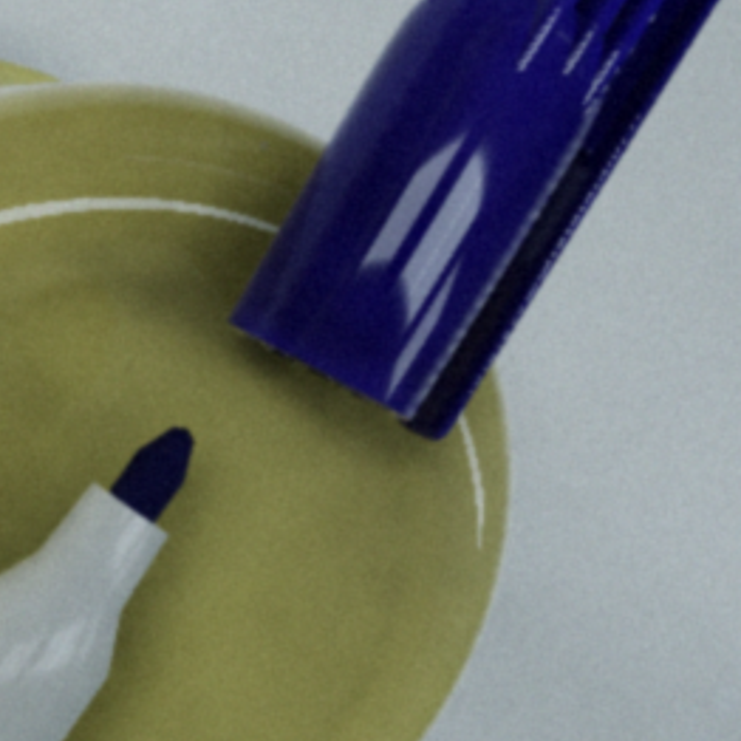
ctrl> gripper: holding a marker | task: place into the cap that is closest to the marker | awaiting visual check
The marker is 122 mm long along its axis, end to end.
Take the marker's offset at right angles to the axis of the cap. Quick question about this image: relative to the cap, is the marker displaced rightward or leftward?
It's displaced leftward.
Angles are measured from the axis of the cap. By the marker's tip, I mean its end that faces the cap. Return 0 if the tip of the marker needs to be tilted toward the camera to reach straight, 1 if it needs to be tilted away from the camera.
0
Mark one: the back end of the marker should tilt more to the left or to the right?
right
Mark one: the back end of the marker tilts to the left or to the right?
left
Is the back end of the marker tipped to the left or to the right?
left
